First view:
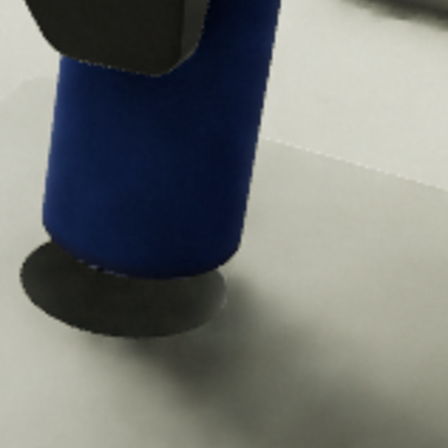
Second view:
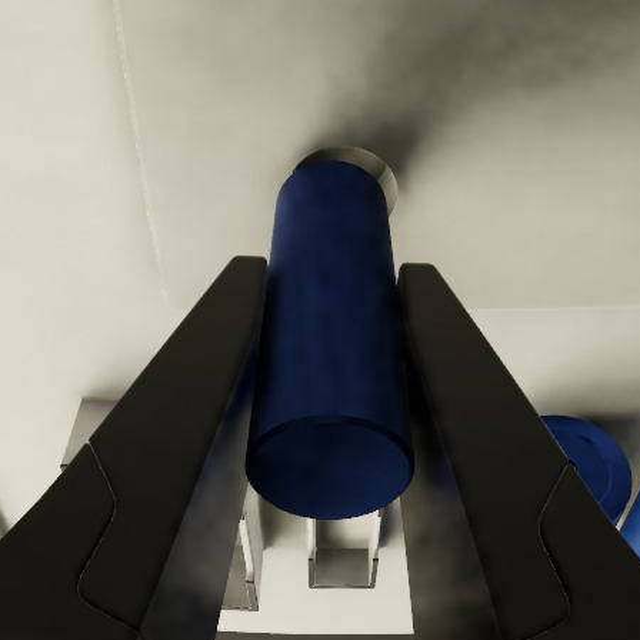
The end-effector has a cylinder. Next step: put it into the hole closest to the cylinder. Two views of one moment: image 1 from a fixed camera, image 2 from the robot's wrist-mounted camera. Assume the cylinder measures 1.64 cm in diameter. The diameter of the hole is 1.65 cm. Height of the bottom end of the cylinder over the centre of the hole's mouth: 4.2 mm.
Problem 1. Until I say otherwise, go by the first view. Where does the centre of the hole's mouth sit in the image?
x=123, y=281
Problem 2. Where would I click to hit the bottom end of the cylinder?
x=140, y=230
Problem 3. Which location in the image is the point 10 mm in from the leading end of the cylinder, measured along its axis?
x=156, y=122
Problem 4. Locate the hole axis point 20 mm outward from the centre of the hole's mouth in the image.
x=146, y=61
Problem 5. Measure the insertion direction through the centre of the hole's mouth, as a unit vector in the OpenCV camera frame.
[-0.05, 0.86, 0.50]
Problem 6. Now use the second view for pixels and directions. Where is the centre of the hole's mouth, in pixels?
x=342, y=195
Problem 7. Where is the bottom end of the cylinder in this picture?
x=331, y=207
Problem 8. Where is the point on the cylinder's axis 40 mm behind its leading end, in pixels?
x=330, y=407
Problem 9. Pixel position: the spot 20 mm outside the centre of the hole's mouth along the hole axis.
x=344, y=276
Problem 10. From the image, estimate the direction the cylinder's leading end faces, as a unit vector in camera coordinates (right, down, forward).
[0.07, -0.57, 0.82]
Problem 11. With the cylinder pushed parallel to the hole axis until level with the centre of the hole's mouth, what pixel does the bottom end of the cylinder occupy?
x=331, y=193
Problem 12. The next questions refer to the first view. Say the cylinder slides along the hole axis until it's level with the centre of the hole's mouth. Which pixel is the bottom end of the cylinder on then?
x=136, y=273
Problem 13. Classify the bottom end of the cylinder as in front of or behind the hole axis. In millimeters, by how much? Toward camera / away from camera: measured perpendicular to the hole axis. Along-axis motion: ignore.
Behind, 1.4 mm
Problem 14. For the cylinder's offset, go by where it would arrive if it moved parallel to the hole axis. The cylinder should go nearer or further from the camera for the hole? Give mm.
Nearer, 1.4 mm.
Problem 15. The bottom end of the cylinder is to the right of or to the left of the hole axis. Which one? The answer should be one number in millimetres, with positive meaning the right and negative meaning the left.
1.0
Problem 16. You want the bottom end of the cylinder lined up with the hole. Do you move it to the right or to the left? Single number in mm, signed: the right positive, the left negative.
-1.0
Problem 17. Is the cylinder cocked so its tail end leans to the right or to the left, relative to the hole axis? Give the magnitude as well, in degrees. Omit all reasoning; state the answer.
Right, 2°
